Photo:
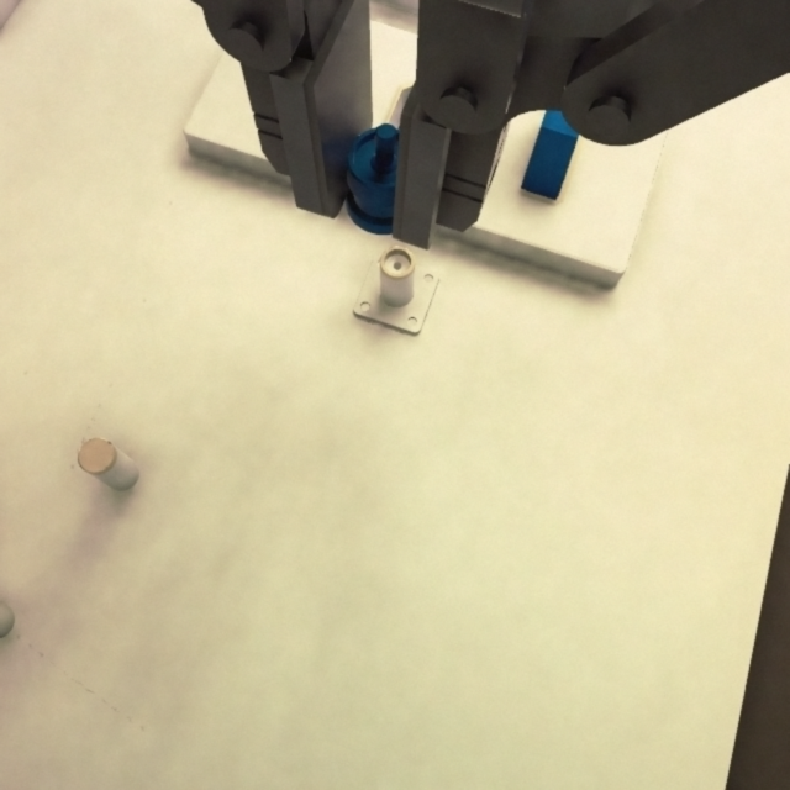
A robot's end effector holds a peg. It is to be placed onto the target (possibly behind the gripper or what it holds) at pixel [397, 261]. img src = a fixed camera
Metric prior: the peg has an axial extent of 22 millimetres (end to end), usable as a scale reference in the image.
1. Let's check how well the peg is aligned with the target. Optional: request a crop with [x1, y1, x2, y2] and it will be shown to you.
[220, 80, 500, 360]
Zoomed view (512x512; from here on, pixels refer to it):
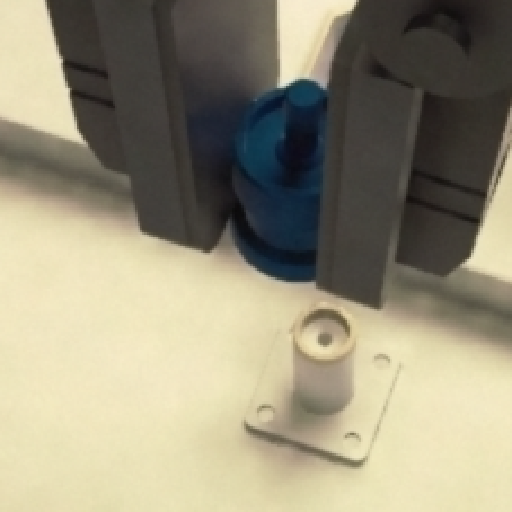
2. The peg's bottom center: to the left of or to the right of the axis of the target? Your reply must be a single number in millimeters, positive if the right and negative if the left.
-4
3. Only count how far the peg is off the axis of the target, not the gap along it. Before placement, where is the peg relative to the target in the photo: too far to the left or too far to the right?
It's too far to the left.
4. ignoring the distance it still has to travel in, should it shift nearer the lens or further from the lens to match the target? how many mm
further from the lens, 2 mm
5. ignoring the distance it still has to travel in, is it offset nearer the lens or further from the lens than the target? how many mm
nearer the lens, 2 mm
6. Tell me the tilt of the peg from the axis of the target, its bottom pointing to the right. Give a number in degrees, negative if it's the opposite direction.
-1
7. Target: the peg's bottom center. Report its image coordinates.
[296, 228]
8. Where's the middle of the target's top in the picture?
[325, 331]
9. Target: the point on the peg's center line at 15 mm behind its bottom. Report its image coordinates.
[299, 139]
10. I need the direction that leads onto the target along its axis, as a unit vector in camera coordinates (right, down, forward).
[-0.02, 0.32, 0.95]
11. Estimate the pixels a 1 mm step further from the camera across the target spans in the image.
7.2
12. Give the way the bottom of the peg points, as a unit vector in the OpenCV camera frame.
[-0.04, 0.34, 0.94]
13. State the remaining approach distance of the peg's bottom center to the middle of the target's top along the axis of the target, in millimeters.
26 mm
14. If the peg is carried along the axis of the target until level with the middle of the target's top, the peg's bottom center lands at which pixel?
[294, 345]
